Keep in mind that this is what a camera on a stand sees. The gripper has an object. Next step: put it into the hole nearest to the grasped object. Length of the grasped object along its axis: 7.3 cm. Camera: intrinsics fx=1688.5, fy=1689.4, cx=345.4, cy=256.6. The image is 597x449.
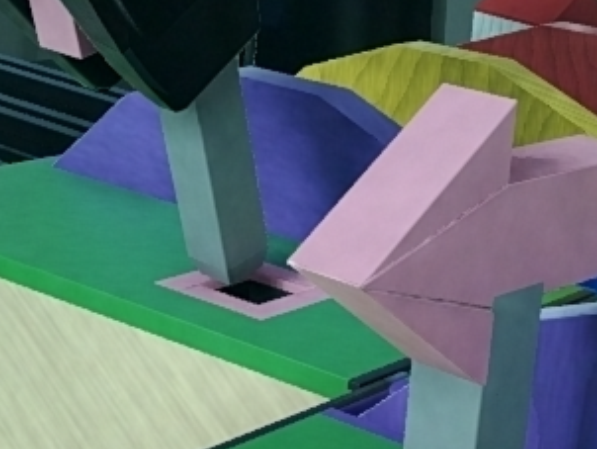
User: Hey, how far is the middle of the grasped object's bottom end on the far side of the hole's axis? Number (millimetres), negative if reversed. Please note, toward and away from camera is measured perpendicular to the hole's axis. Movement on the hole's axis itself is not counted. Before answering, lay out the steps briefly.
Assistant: Lower end at [232, 270], hole at [254, 286]
Gap along the axis ≈ 1.7 mm
Pushed straight in, it lands at [231, 280]
Its miss has a component of 5.1 px away from the camera
Scale that way ≈ 1.82 px/mm
Offset = 5.1 / 1.82 = 2.8 mm
Answer: 2.8
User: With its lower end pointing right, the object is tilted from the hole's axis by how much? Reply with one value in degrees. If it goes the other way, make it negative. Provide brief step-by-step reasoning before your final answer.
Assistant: Lower end at [232, 270]
30 mm back along its center line: [202, 111]
If it were straight, that would be at [243, 96]
The difference has a component of 38.9 px left
At about 6.17 px/mm, that's 38.9 / 6.17 = 6.3 mm
Its back end leans asin(6.3 / 30) = 12° that way, so its lower end points right
Answer: 12
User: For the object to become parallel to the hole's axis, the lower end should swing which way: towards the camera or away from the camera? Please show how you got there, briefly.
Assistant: If it were straight, the object would be seen about 73° from end-on
It's seen about 60° from end-on
Its back end leans 73 - 60 = 13° towards the camera, so its lower end points away from the camera
Answer: towards
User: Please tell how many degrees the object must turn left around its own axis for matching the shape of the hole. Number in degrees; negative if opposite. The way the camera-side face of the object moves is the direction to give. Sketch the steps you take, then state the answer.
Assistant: Across its lower end, its midline runs from [214, 281] to [250, 259]
Matched to the hole, that would run from [215, 282] to [248, 258]
So it's rolled about 5° left
Answer: -5
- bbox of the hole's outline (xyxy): [201, 270, 306, 303]
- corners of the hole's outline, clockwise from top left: [201, 284], [250, 270], [306, 288], [257, 303]
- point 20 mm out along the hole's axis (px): [261, 171]
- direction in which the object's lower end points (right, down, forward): [0.13, 0.85, 0.51]
